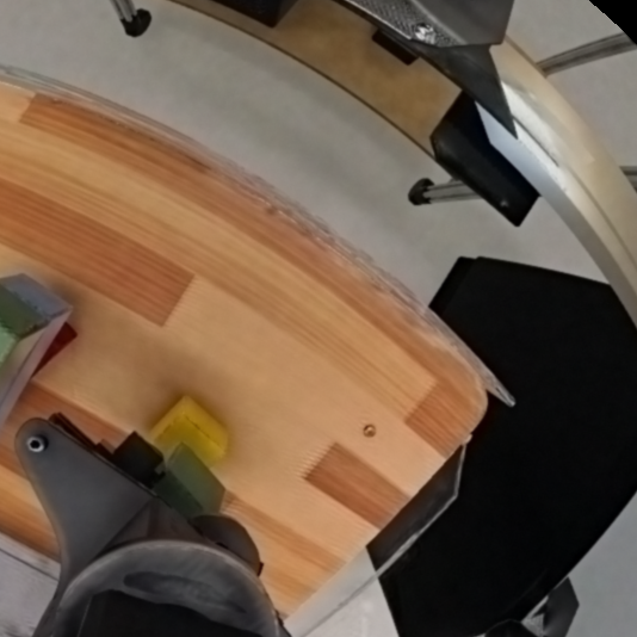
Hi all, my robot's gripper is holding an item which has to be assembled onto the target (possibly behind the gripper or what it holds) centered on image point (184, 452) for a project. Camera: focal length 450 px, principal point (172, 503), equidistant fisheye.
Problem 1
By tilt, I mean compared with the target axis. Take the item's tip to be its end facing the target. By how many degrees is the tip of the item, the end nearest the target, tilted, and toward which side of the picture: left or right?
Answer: 9° to the right
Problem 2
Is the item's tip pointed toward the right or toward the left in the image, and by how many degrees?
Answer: Toward the right, 9°
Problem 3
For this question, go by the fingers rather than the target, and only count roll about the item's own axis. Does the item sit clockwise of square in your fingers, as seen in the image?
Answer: Yes
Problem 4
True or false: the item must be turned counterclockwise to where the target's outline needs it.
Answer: True
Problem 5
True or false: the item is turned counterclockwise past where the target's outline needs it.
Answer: False
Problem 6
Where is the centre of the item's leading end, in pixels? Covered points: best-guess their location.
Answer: (180, 483)
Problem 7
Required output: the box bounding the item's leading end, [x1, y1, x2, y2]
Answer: [133, 437, 228, 523]
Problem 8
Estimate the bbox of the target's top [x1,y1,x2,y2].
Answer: [141, 411, 228, 490]
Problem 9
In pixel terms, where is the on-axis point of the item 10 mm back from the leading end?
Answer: (174, 494)
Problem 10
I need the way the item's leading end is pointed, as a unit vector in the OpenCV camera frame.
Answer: [0.24, -0.49, 0.84]
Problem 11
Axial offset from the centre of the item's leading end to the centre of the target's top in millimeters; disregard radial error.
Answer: 29 mm
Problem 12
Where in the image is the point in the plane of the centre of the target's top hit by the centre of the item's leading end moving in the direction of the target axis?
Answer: (185, 452)
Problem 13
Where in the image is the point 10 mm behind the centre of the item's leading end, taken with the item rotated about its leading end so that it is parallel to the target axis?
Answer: (178, 495)
